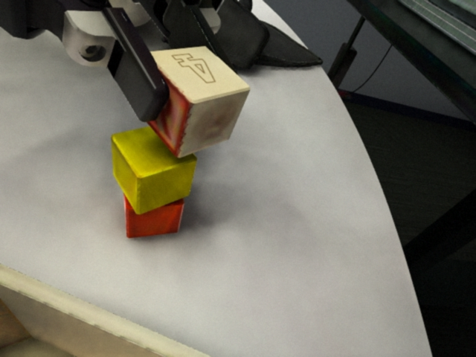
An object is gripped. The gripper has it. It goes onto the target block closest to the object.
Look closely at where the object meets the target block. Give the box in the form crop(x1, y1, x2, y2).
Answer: crop(10, 20, 280, 290)
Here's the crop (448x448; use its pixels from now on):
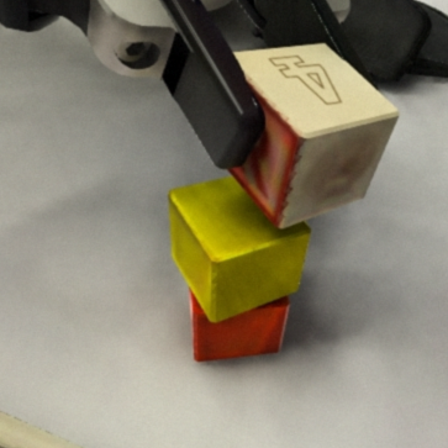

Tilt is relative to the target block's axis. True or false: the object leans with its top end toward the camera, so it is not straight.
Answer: True

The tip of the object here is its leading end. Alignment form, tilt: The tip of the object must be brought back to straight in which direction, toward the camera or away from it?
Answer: The tip must be brought back 4° toward the camera.

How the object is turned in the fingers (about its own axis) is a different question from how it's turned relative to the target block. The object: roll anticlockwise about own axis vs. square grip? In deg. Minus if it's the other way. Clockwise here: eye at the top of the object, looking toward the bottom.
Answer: 0

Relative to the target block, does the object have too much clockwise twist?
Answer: No.

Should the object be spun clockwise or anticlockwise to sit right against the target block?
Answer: clockwise

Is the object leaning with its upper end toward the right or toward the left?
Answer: Its upper end is leaning toward the right.

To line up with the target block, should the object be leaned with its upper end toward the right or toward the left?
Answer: Its upper end should be leaned toward the left.

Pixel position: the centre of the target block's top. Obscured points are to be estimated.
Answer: [241, 209]

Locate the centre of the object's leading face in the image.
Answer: [291, 177]

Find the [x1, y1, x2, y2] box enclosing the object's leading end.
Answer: [211, 131, 365, 233]

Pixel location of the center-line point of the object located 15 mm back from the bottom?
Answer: [303, 131]

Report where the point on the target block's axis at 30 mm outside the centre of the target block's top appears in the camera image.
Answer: [248, 115]

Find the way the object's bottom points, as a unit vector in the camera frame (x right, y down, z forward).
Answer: [-0.33, 0.61, 0.72]

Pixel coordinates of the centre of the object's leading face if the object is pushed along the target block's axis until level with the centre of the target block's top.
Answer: [285, 216]
